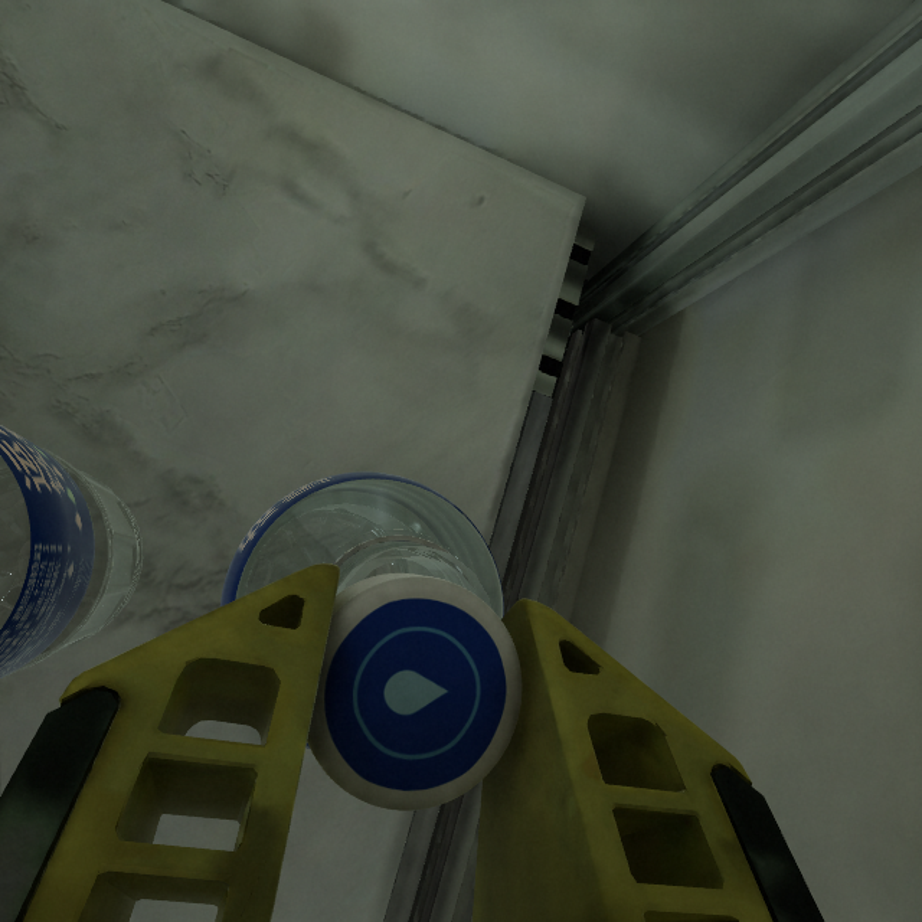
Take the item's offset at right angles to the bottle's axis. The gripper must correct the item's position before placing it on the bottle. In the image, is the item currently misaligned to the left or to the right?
To the left
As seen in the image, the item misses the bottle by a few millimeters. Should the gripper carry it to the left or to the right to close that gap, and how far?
To the right, 3.2 mm
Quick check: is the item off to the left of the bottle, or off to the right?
It's off to the left.
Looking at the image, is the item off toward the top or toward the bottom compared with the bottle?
It's off toward the bottom of the image.
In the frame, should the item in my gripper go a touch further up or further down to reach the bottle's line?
up
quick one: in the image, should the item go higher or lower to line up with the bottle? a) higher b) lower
a
